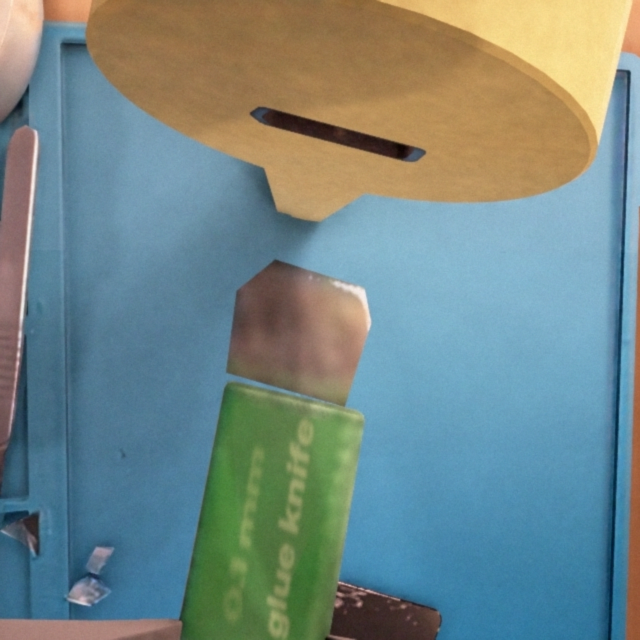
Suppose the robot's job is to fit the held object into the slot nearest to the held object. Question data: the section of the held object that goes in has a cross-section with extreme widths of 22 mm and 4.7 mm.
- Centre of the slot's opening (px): [337, 135]
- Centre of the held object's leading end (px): [316, 267]
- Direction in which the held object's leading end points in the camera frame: [0.19, -0.98, 0.00]
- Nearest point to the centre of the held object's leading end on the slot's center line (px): [307, 269]
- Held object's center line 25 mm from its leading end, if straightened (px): [279, 433]
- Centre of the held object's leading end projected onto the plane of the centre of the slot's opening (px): [350, 117]
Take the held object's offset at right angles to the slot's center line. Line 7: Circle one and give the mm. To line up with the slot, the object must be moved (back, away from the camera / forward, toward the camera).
Back, away from the camera, 9.1 mm
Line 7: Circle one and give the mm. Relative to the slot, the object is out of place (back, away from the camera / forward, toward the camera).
Forward, toward the camera, 9.1 mm
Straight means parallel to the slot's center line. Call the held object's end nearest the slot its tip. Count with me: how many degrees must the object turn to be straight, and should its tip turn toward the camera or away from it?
1.9 degrees, toward the camera.
